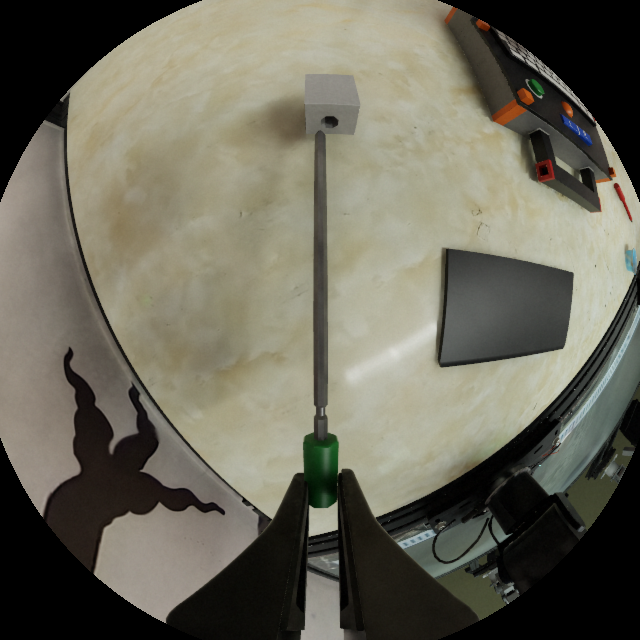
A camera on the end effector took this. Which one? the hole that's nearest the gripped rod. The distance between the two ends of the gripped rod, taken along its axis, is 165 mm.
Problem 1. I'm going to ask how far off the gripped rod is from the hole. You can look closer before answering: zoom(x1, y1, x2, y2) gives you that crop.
zoom(260, 90, 360, 190)
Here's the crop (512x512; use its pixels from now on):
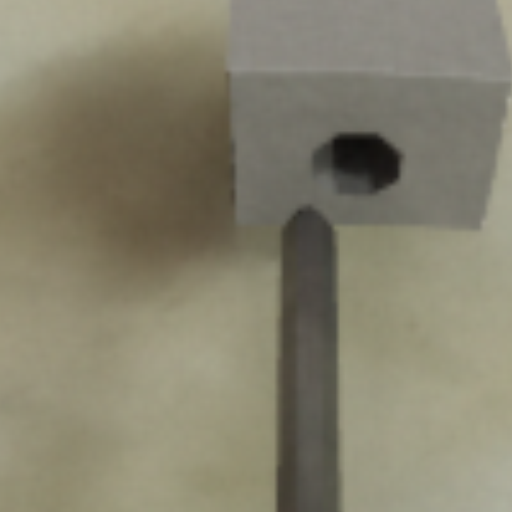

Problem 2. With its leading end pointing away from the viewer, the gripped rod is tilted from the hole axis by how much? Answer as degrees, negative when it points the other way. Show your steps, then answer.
If it were straight, the gripped rod would be seen about 42° from end-on
It's seen about 41° from end-on
Its tail end leans 42 - 41 = 1° toward the viewer, so its leading end points away from the viewer
Final answer: +1

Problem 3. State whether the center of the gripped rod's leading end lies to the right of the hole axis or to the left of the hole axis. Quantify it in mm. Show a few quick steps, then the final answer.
Leading end at [307, 212], hole at [356, 165]
Gap along the axis ≈ 5.7 mm
Pushed straight in, it lands at [306, 176]
Its miss has a component of 50.7 px to the left
Scale that way ≈ 10.58 px/mm
Offset = 50.7 / 10.58 = 4.8 mm
Final answer: left, 4.8 mm

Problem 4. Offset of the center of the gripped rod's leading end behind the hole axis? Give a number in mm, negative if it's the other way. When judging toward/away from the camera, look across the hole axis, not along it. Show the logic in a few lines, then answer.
Leading end at [307, 212], hole at [356, 165]
Gap along the axis ≈ 5.7 mm
Pushed straight in, it lands at [306, 176]
Its miss has a component of 9.1 px away from the viewer
Scale that way ≈ 7.19 px/mm
Offset = 9.1 / 7.19 = 1.3 mm
Final answer: +1.3
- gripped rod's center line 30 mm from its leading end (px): [308, 443]
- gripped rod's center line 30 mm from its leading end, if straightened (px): [316, 446]
